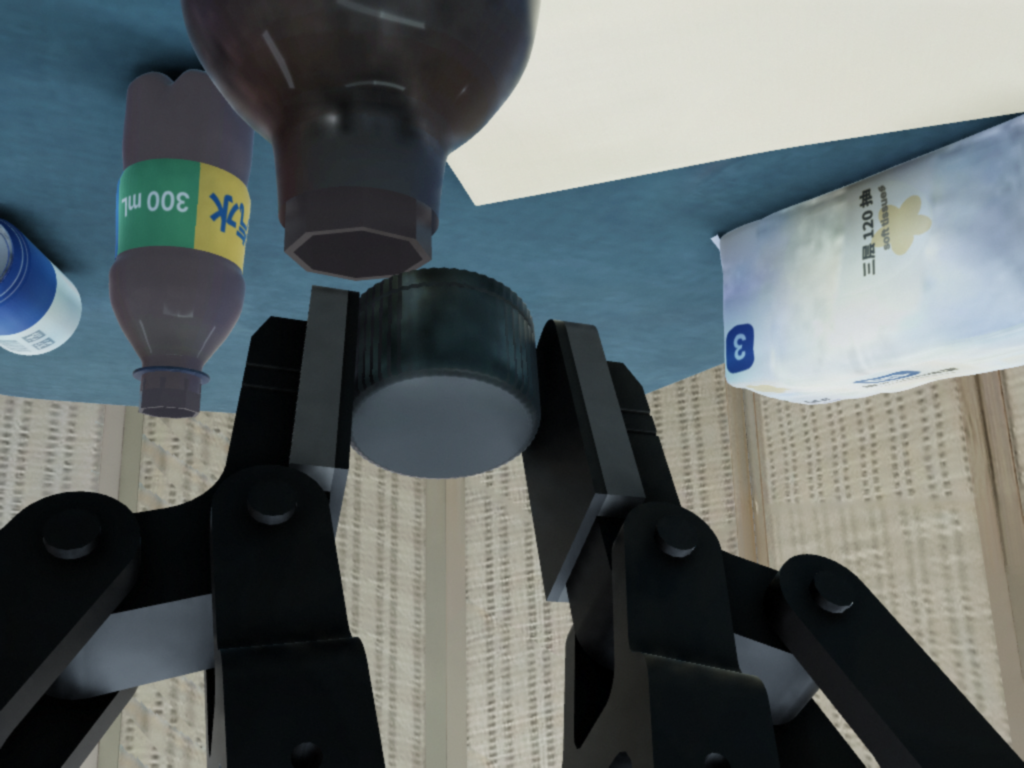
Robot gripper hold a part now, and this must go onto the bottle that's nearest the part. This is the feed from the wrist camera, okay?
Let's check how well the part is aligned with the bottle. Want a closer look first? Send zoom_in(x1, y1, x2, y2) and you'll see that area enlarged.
zoom_in(150, 50, 730, 630)
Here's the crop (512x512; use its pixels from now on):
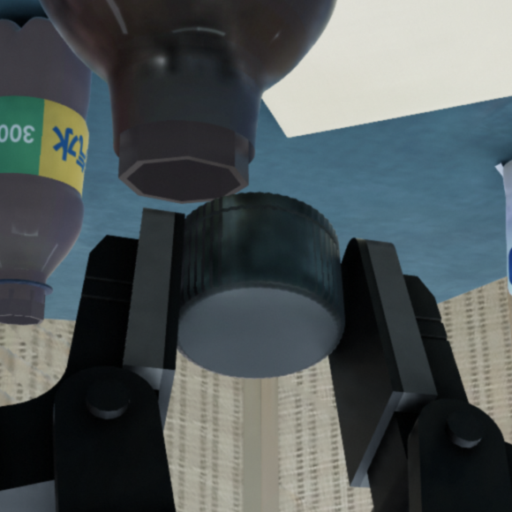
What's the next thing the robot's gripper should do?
Swing the part's rear end 23.5° away from the camera, pivoting on its leading end. Move the part 13.5 mm left and 7.6 mm away from the camera. Then push it straight on.
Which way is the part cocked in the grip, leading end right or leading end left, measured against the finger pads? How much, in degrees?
0.5° left
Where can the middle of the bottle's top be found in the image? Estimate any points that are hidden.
(183, 182)
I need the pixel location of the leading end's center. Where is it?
(256, 249)
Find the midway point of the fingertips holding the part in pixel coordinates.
(260, 291)
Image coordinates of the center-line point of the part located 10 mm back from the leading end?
(256, 293)
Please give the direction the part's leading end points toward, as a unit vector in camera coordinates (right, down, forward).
[-0.06, -0.79, 0.61]
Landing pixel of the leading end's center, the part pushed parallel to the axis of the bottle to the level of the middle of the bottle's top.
(256, 169)
